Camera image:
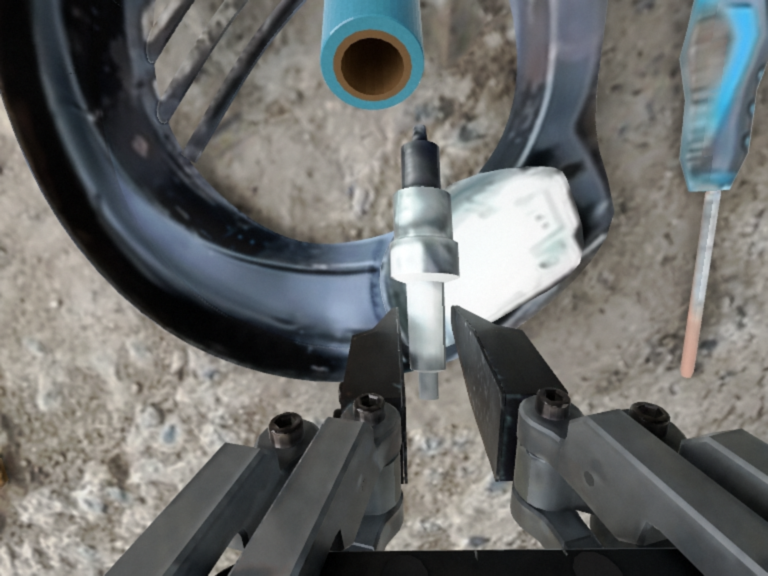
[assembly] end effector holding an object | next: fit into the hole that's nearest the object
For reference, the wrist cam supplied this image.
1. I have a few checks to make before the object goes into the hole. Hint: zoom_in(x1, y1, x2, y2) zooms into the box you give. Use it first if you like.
zoom_in(170, 0, 640, 470)
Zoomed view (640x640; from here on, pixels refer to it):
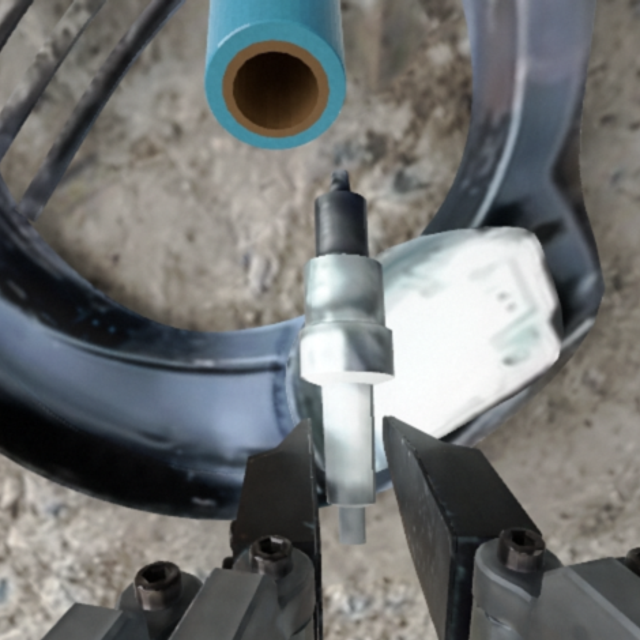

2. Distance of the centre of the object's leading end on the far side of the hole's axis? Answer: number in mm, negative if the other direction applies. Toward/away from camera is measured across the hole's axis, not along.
-1

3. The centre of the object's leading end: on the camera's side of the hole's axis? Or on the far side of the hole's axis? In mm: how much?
camera's side, 1 mm

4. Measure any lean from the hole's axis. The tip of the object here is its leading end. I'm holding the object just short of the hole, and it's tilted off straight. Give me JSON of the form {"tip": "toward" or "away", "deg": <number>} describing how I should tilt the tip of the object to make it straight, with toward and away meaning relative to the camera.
{"tip": "away", "deg": 17}

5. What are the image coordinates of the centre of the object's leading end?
[339, 173]

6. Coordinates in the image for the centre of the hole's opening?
[275, 93]

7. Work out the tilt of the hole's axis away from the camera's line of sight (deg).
37°

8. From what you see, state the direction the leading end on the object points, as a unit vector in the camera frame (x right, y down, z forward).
[-0.03, -0.99, 0.11]

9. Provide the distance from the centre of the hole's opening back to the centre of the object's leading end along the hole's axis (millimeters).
30 mm

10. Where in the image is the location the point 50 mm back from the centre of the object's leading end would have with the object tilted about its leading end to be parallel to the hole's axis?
[352, 359]

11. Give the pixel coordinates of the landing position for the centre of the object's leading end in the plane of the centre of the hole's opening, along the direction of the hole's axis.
[333, 86]
